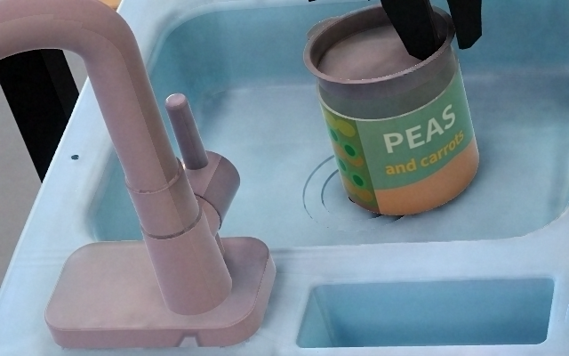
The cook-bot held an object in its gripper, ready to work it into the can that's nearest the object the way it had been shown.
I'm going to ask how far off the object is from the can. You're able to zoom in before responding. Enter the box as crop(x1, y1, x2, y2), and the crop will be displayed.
crop(260, 0, 500, 240)
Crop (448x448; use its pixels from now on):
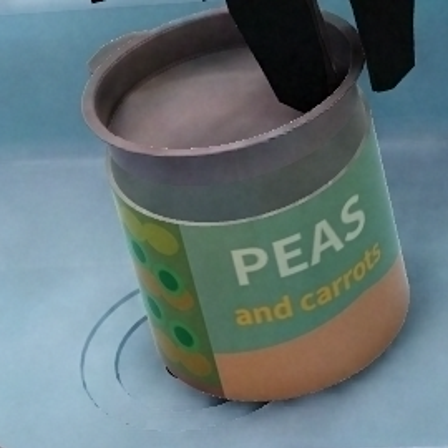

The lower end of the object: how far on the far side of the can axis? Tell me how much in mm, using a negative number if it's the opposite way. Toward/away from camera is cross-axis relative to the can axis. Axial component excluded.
-1.0

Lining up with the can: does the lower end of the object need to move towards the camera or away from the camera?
away

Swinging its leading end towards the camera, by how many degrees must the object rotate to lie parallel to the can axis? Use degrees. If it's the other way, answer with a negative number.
-6.7

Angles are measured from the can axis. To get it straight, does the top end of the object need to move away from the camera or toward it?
Toward
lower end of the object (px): (231, 114)
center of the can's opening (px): (237, 138)
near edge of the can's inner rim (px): (257, 216)
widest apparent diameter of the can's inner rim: 260 px
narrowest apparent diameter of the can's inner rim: 156 px
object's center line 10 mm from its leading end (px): (222, 78)
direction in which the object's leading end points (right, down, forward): [0.24, 0.81, 0.54]
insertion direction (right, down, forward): [0.23, 0.74, 0.63]
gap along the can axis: 7.6 mm
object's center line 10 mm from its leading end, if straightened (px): (223, 80)
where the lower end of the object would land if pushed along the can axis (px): (238, 140)
